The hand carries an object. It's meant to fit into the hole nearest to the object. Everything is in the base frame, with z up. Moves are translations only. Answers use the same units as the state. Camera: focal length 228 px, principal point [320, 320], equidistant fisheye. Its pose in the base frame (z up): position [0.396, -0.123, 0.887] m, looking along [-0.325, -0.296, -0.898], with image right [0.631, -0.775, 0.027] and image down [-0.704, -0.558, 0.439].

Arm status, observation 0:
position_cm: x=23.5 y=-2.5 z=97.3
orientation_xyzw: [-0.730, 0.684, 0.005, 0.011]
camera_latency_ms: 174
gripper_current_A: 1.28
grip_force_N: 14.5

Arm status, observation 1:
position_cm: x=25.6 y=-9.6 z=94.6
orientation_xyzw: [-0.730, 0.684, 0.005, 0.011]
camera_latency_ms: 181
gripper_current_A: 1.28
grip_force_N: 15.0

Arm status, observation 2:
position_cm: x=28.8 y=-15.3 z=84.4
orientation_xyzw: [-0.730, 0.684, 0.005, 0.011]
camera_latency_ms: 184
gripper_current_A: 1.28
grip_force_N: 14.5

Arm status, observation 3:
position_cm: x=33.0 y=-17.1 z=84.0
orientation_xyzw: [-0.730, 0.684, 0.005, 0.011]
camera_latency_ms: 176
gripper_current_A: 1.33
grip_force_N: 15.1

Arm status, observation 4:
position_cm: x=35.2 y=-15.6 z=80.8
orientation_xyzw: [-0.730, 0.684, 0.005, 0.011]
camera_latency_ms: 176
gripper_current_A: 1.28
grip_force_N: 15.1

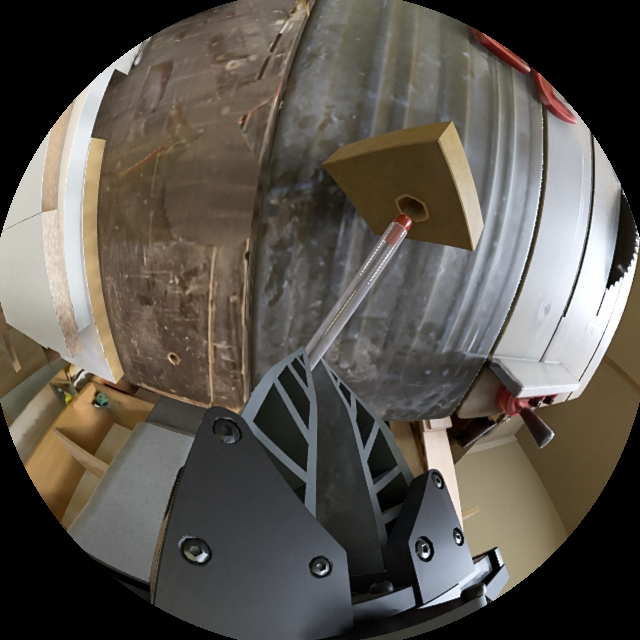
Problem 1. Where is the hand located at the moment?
x=35.2 y=-15.6 z=80.8
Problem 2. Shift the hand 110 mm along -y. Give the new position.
x=35.2 y=-26.6 z=80.8
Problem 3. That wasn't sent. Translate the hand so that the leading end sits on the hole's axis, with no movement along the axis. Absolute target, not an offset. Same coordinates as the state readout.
x=35.1 y=-15.7 z=80.6
